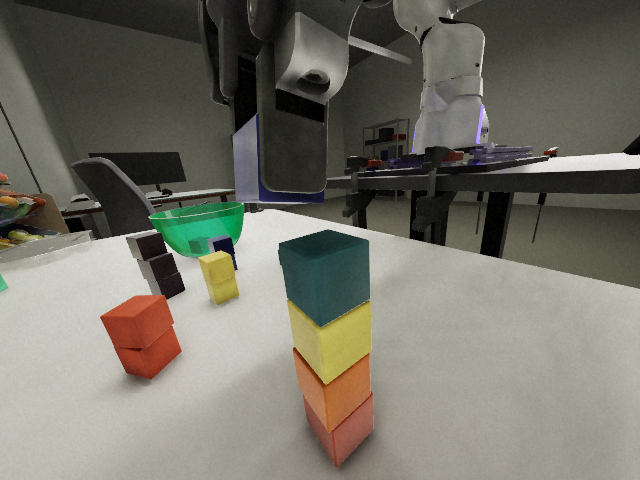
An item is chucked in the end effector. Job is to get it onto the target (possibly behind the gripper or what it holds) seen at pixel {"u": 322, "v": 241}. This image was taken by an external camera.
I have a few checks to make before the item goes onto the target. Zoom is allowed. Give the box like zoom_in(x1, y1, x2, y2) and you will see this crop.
zoom_in(180, 90, 420, 330)
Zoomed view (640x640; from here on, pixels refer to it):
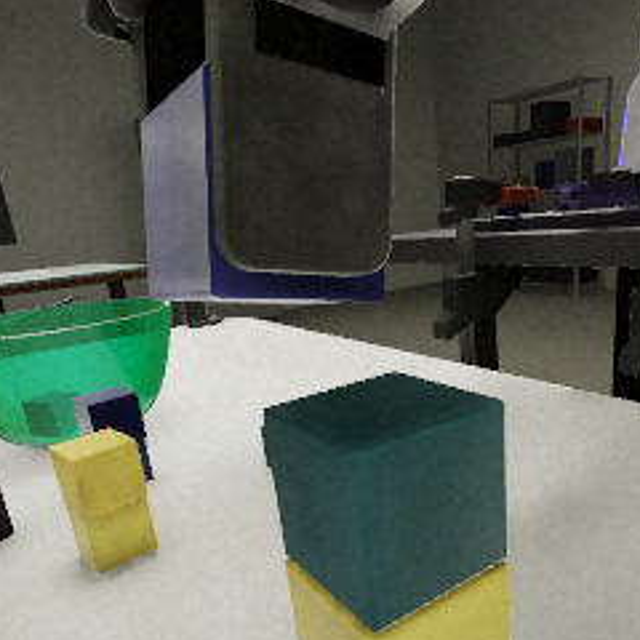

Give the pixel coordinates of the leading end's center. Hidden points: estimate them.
(263, 301)

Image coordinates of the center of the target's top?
(378, 403)

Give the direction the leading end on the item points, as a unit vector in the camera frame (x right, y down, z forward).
[-0.01, 0.99, 0.15]

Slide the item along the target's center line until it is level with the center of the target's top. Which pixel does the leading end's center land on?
(278, 399)

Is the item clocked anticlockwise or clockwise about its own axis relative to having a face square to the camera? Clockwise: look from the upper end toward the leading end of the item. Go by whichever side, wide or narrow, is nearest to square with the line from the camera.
anticlockwise

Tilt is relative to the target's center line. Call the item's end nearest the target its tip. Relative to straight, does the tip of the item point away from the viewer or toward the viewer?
toward

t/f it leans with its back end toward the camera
false

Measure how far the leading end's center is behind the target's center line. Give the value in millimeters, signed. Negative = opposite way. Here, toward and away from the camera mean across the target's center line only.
+7.6

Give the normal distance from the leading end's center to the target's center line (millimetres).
16.5 mm
